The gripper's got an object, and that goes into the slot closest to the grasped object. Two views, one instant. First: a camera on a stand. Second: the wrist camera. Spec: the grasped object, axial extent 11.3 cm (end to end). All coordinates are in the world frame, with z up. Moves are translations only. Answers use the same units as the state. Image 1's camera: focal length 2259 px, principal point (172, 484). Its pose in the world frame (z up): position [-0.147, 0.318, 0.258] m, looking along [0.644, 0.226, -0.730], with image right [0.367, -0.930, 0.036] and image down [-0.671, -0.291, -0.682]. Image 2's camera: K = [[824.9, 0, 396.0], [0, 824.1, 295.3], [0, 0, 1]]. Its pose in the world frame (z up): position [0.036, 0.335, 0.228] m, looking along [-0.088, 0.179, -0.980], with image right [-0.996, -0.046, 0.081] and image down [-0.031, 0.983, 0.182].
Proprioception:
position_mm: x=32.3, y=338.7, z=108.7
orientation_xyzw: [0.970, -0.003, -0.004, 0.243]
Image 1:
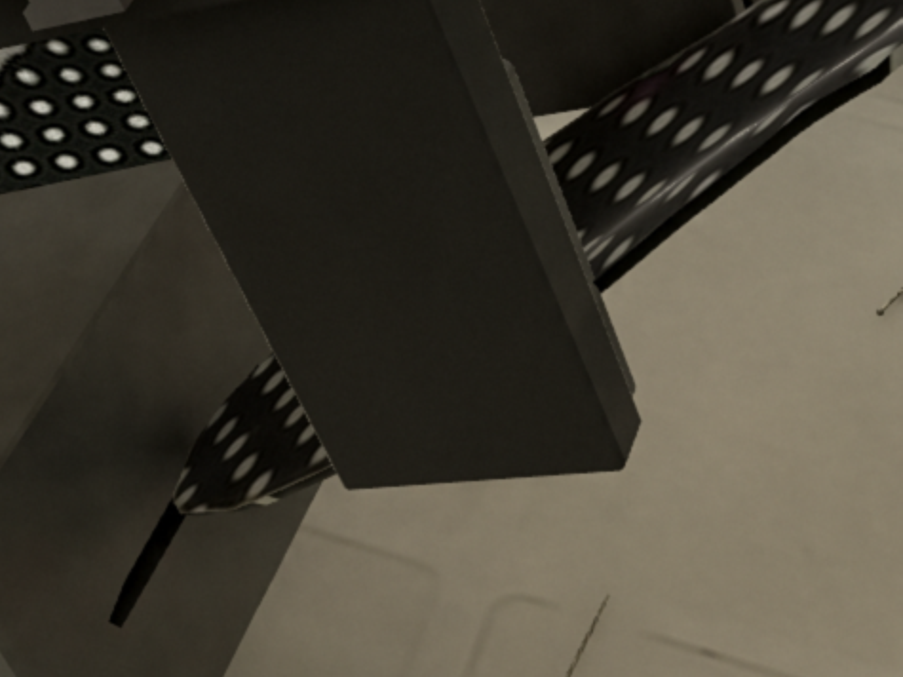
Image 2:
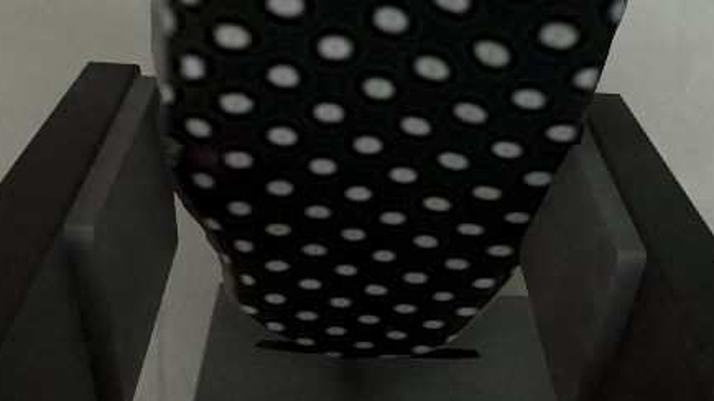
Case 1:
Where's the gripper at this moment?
x=32.3, y=338.7, z=108.7

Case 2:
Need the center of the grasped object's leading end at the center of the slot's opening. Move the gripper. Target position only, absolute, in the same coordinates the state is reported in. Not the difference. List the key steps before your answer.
Now at x=32.3, y=338.7, z=108.7
Move by x=-2.8, y=-0.7, z=-2.7
x: 32.3 - 2.8 = 29.5
y: 338.7 - 0.7 = 338.0
z: 108.7 - 2.7 = 106.0
So: x=29.5, y=338.0, z=106.0
